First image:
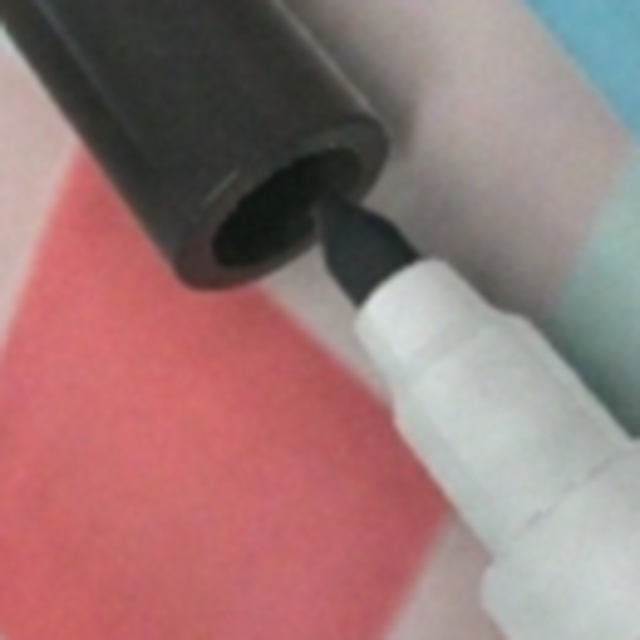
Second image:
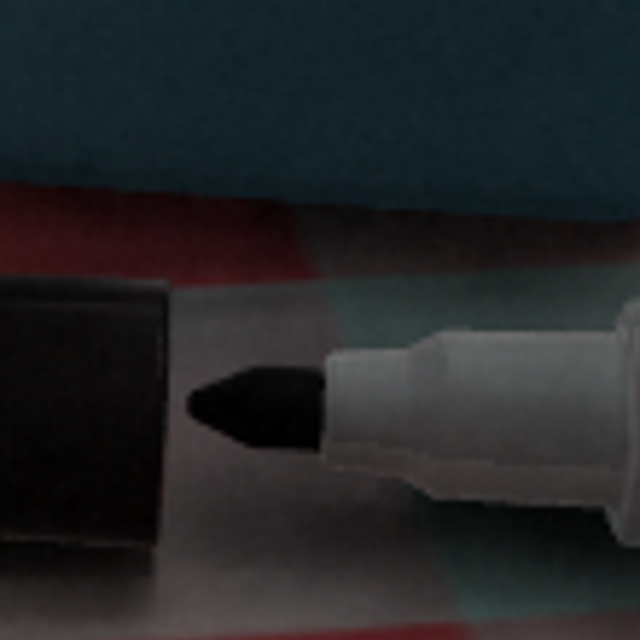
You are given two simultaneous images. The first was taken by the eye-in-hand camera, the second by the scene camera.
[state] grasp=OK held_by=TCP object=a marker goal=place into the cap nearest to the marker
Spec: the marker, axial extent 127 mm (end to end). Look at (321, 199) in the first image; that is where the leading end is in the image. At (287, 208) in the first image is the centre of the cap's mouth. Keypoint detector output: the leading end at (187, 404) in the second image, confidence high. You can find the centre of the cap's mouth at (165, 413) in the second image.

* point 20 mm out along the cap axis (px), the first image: (473, 447)
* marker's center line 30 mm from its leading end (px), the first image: (616, 564)
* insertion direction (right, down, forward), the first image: [-0.63, -0.70, 0.33]
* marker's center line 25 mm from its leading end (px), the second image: (599, 420)
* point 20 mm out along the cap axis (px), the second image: (498, 429)
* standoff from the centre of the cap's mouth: 1.3 mm
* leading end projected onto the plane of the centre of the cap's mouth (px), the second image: (166, 403)
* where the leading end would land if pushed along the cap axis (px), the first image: (310, 184)
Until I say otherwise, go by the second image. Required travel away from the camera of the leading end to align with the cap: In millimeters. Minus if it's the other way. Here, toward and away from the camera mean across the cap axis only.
-2.1
